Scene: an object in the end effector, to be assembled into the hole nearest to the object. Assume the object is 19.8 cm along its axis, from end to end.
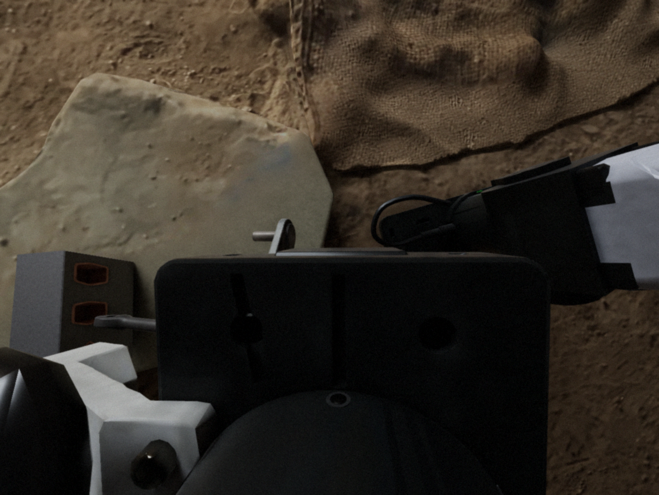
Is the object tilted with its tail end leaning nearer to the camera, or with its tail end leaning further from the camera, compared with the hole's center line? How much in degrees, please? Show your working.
Leading end at [101, 320]
30 mm back along its center line: [142, 322]
If it were straight, that would be at [150, 314]
The difference has a component of 6.8 px nearer to the camera
At about 1.01 px/mm, that's 6.8 / 1.01 = 6.7 mm
Its tail end leans asin(6.7 / 30) = 13° that way, so its leading end points further from the camera
=> Nearer, 13°
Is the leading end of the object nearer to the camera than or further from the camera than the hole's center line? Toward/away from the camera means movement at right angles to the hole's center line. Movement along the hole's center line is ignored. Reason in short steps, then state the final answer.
Leading end at [101, 320], hole at [91, 312]
Gap along the axis ≈ 10.6 mm
Pushed straight in, it lands at [83, 322]
Its miss has a component of 7.1 px nearer to the camera
Scale that way ≈ 1.33 px/mm
Offset = 7.1 / 1.33 = 5.3 mm
=> Nearer
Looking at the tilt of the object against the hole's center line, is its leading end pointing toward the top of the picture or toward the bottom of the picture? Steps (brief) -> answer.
Leading end at [101, 320]
30 mm back along its center line: [142, 322]
If it were straight, that would be at [150, 314]
The difference has a component of 6.8 px toward the bottom of the picture
At about 1.62 px/mm, that's 6.8 / 1.62 = 4.2 mm
Its tail end leans asin(4.2 / 30) = 8° that way, so its leading end points toward the top of the picture
=> Up
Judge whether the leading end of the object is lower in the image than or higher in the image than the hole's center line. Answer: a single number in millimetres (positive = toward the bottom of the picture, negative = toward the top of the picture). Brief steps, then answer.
Leading end at [101, 320], hole at [91, 312]
Gap along the axis ≈ 10.6 mm
Pushed straight in, it lands at [83, 322]
Its miss has a component of 8.6 px toward the bottom of the picture
Scale that way ≈ 1.59 px/mm
Offset = 8.6 / 1.59 = 5.4 mm
=> 5.4
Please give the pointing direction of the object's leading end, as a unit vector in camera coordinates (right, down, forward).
[-0.99, -0.01, 0.17]
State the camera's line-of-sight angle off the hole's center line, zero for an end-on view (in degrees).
52°
